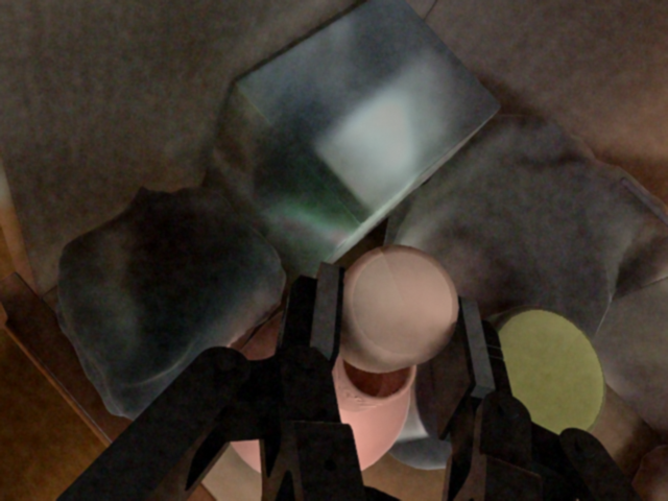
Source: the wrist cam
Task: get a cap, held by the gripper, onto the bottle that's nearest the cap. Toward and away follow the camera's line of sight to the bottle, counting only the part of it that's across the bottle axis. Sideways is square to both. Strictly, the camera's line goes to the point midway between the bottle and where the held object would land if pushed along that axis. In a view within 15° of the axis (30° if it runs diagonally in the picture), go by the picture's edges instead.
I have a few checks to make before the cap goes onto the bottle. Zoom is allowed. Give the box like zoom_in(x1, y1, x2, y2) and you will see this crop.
zoom_in(180, 220, 460, 500)
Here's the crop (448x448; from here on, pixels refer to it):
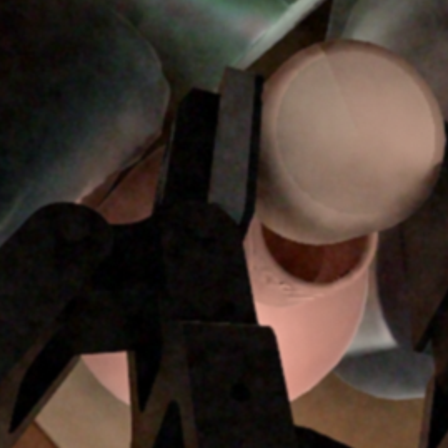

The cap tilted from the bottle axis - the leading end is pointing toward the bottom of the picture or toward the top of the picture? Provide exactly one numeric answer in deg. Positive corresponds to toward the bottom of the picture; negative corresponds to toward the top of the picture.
-1

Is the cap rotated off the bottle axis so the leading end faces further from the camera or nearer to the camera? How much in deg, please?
10 degrees further

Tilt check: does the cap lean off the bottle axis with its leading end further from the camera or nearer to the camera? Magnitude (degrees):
10 degrees further

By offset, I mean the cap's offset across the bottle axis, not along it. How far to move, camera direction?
6.5 mm away from the camera.

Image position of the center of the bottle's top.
[316, 223]

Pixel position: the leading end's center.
[316, 155]

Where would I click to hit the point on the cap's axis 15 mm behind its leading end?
[336, 143]

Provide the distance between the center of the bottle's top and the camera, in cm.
23.9 cm

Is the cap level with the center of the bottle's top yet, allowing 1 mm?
no

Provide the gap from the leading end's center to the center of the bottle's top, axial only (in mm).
29.8

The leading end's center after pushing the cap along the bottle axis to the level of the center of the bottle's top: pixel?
[265, 190]

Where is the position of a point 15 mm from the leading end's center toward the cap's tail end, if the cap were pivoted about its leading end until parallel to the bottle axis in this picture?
[347, 135]

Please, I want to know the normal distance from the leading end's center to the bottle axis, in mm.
13.4
